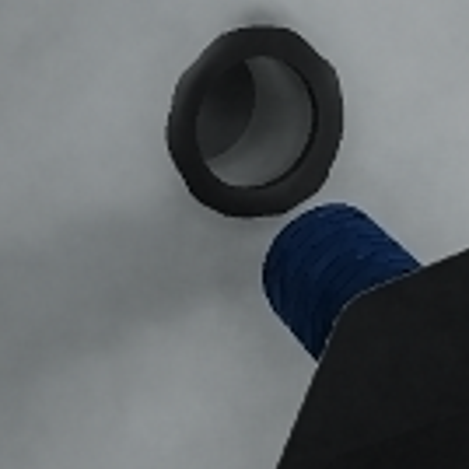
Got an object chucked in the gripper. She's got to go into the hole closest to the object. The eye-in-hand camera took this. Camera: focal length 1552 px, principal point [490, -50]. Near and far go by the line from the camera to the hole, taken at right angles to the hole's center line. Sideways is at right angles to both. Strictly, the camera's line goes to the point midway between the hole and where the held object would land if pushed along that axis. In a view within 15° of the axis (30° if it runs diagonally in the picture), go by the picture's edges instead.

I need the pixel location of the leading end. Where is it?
[321, 263]

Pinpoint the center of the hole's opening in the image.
[258, 123]

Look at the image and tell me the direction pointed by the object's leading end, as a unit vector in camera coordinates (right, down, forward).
[-0.46, -0.18, 0.87]

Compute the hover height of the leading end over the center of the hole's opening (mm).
7.8 mm

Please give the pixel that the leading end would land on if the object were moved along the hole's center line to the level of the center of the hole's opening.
[266, 235]

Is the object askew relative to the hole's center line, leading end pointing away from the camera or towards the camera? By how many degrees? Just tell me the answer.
away, 2.4°

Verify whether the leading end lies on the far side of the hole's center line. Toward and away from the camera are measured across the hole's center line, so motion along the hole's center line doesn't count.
yes

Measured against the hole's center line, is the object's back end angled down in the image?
yes

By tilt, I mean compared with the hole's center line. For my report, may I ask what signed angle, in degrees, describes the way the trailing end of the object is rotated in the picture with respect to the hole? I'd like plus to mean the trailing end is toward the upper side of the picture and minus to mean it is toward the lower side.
-8.1°

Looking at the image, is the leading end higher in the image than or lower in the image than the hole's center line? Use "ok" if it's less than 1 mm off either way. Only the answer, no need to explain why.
lower
